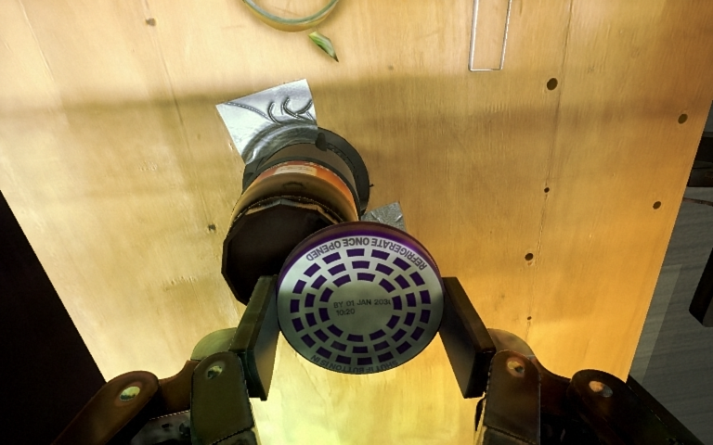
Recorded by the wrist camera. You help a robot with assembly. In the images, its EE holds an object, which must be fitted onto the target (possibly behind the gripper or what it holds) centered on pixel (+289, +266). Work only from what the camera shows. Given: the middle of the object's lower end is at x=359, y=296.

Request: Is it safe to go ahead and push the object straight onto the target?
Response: Not yet. Tilt the object's back end 4 degrees right, pivoting on its leading end. Move the object 30.0 mm left and 2.4 mm towards the camera. Then push it straight on.
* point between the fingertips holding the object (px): x=359, y=283
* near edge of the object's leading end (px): x=364, y=220
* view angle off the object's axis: 35 degrees
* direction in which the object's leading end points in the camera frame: [-0.02, -0.37, 0.93]
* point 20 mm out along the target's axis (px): x=283, y=292
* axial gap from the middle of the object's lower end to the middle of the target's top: 20.2 mm
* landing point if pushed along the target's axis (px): x=355, y=271
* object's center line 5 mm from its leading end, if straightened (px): x=361, y=304
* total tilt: 4 degrees
